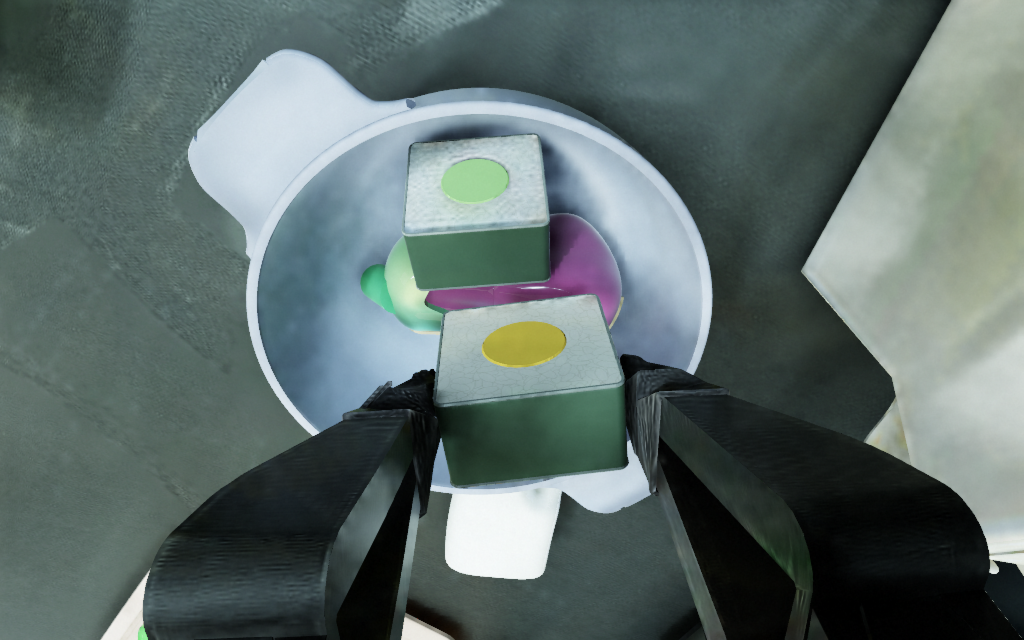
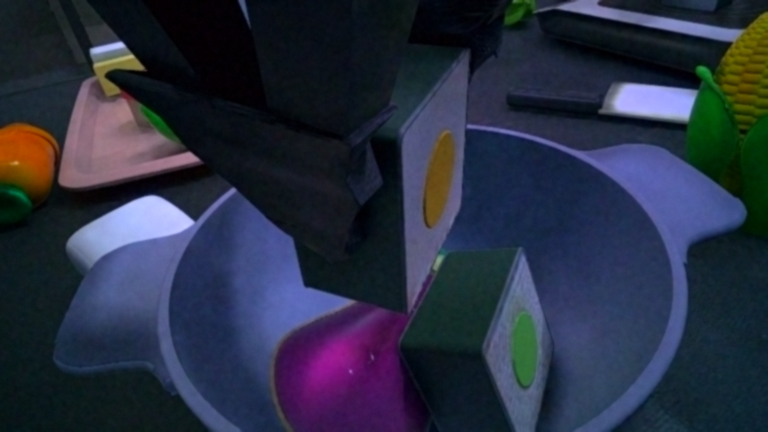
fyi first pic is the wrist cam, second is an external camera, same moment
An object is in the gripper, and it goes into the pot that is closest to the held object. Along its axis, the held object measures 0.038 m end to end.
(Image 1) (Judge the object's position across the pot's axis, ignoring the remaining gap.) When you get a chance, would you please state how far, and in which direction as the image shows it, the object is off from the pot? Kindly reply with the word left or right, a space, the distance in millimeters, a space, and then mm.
right 10.2 mm
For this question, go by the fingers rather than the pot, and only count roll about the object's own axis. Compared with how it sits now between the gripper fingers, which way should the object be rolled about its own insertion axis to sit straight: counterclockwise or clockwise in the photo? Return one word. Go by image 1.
clockwise
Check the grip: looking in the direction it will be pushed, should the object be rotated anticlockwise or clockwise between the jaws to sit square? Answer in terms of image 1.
It should be rotated clockwise between the jaws.
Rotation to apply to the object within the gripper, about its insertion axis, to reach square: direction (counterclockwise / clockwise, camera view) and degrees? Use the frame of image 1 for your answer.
clockwise, 5°
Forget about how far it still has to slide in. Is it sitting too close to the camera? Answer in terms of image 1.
Yes
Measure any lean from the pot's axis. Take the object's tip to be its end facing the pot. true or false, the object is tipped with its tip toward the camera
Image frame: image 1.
false
